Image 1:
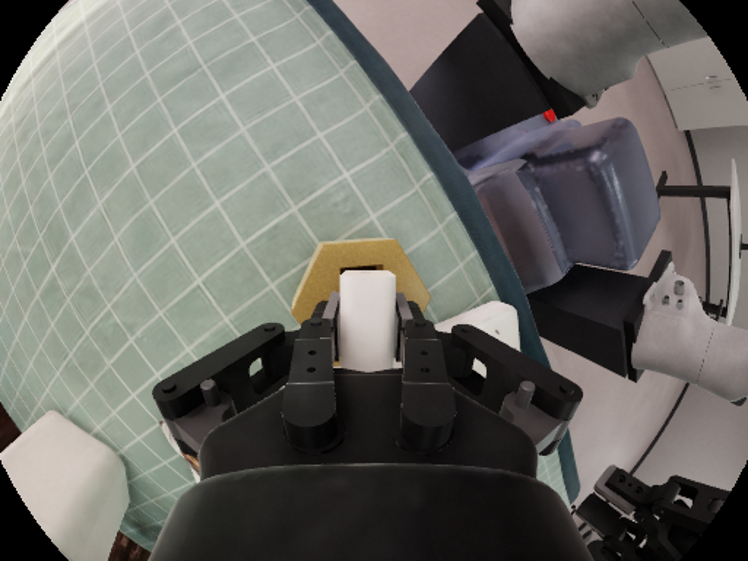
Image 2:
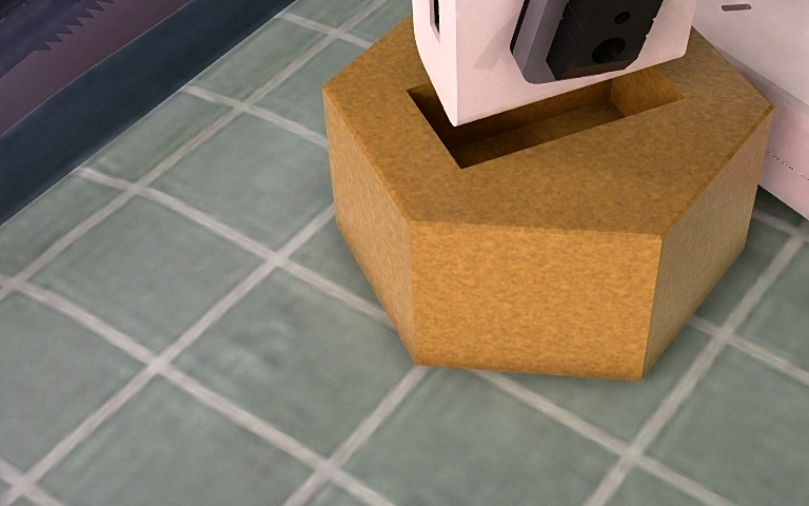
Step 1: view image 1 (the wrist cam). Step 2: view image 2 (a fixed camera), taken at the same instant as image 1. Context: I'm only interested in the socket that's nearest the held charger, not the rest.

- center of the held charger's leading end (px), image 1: (367, 309)
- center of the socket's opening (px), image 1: (364, 305)
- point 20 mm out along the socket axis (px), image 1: (371, 314)
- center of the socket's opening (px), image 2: (544, 93)
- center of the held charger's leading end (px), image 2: (547, 56)
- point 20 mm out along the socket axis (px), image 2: (548, 15)
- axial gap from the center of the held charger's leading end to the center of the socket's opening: 9.6 mm
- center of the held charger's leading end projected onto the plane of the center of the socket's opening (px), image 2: (545, 93)
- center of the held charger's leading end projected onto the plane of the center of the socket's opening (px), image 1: (364, 305)

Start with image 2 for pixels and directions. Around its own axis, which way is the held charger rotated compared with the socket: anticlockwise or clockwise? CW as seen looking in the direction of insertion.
clockwise

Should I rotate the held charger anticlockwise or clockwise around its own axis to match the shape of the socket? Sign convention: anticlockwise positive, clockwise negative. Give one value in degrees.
4

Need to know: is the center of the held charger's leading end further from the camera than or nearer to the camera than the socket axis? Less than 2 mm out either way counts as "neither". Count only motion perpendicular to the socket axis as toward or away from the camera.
neither

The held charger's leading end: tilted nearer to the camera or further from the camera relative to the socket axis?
further

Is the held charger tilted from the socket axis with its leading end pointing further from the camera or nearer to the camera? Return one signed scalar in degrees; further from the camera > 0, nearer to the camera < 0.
13

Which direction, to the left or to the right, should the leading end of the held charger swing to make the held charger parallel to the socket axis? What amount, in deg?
right, 1°

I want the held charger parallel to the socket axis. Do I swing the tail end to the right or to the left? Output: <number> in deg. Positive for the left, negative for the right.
1
